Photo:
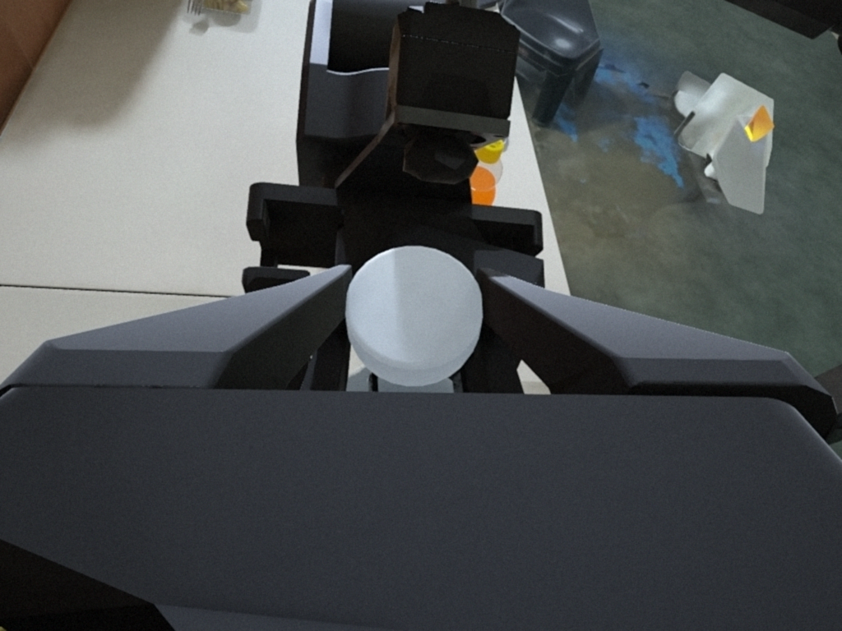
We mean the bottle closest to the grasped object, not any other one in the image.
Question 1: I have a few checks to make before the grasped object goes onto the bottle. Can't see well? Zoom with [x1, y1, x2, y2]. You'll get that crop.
[280, 240, 550, 510]
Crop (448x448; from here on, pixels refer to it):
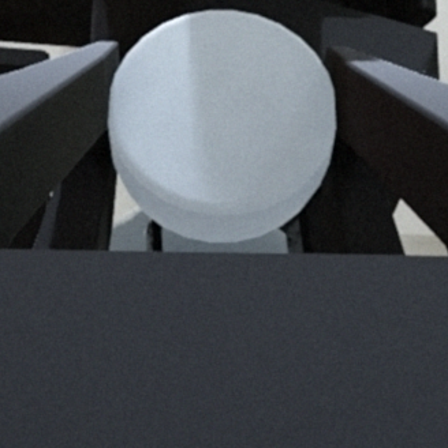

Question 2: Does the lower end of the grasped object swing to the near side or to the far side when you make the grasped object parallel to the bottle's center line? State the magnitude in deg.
9 deg to the near side

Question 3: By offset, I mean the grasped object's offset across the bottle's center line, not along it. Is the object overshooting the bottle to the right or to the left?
left

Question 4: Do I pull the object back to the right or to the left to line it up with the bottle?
right

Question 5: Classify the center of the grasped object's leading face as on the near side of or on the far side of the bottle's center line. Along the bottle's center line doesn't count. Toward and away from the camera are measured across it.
far side

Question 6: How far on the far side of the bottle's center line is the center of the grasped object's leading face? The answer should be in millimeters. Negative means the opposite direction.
+8

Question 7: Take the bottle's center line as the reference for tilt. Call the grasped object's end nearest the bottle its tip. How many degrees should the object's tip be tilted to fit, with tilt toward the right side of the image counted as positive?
-6°

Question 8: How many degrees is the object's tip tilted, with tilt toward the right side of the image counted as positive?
6°

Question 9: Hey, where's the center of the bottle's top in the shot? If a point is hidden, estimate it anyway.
[232, 239]

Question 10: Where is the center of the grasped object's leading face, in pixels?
[220, 141]

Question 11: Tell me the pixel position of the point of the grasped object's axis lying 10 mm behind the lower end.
[222, 110]

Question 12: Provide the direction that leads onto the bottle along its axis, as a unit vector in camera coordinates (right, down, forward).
[-0.19, 0.51, 0.84]

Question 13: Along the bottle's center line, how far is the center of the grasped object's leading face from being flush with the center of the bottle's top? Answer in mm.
10 mm

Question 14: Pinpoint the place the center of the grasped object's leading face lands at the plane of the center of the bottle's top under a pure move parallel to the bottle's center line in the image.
[208, 174]

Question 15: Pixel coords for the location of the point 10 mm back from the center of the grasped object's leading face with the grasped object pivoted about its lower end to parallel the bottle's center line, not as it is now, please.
[234, 103]
